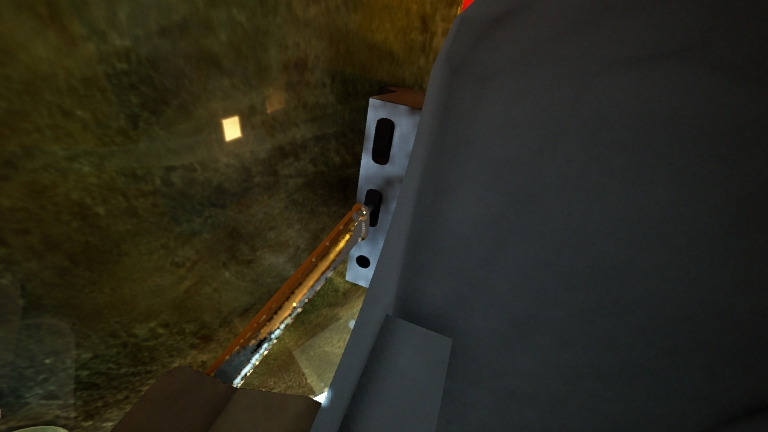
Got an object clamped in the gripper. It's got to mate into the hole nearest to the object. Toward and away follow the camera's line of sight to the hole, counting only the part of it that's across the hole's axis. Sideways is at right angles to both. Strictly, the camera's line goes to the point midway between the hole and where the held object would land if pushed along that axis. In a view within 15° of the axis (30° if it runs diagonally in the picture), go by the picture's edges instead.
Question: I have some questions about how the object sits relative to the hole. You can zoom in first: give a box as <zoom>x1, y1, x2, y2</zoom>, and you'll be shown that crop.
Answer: <zoom>240, 170, 430, 360</zoom>
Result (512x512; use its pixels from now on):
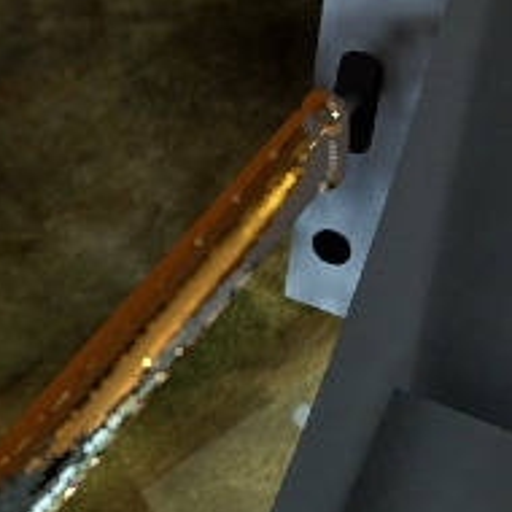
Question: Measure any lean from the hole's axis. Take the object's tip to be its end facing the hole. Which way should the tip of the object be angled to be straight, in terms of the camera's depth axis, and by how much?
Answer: Away from the camera, 14°
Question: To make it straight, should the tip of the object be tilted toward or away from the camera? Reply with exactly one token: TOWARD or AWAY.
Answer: AWAY
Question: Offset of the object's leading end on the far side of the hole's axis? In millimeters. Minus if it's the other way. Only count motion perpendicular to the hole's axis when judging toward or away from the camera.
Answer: -0.3
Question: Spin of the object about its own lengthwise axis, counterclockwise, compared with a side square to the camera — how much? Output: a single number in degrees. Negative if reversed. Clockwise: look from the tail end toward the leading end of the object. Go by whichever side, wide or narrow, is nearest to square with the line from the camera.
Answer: +30
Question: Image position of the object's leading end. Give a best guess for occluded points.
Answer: (333, 129)
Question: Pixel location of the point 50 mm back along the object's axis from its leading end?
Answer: (161, 331)
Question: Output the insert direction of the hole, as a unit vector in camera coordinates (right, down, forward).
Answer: [0.30, -0.41, 0.86]
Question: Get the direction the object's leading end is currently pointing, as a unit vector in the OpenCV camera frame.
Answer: [0.43, -0.55, 0.72]
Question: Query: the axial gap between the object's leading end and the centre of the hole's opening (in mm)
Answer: 12.5 mm
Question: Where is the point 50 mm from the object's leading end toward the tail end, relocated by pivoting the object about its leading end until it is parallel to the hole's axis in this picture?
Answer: (193, 291)
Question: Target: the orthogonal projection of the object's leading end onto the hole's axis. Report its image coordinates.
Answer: (332, 130)
